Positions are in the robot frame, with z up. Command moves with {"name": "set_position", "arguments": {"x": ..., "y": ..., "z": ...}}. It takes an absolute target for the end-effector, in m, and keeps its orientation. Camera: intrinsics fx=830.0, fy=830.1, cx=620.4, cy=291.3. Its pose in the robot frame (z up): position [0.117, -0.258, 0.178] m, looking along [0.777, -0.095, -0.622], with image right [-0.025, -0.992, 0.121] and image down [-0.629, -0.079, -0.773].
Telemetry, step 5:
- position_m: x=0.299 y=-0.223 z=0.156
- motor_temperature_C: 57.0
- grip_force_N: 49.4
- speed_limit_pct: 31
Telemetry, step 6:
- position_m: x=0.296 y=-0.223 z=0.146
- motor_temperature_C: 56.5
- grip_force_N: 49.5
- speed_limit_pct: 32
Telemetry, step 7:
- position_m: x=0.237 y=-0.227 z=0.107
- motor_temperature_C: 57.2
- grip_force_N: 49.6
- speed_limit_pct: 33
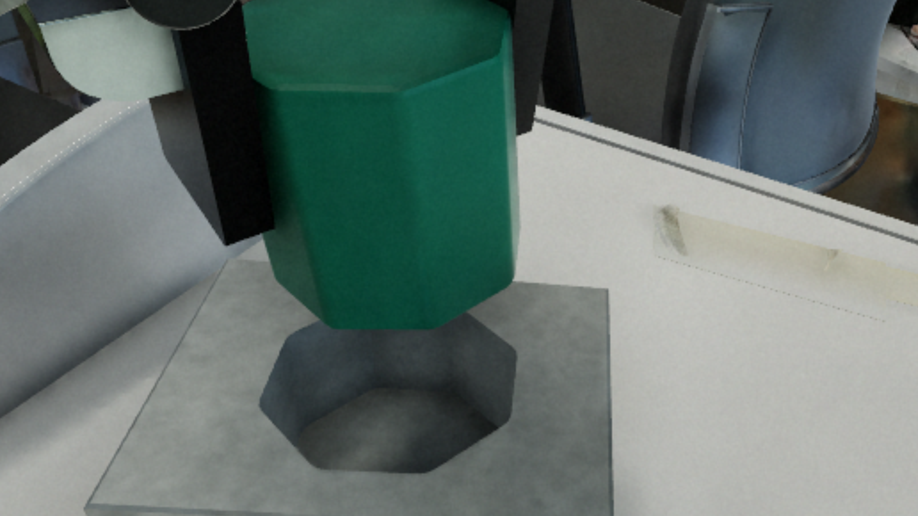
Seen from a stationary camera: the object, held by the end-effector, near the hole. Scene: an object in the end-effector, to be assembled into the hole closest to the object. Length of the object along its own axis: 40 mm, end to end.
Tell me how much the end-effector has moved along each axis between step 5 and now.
x=-0.062 y=-0.004 z=-0.049
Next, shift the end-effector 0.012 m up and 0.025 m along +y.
{"name": "set_position", "arguments": {"x": 0.237, "y": -0.202, "z": 0.119}}
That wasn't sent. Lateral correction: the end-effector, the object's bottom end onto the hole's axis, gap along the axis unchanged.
{"name": "set_position", "arguments": {"x": 0.224, "y": -0.227, "z": 0.107}}
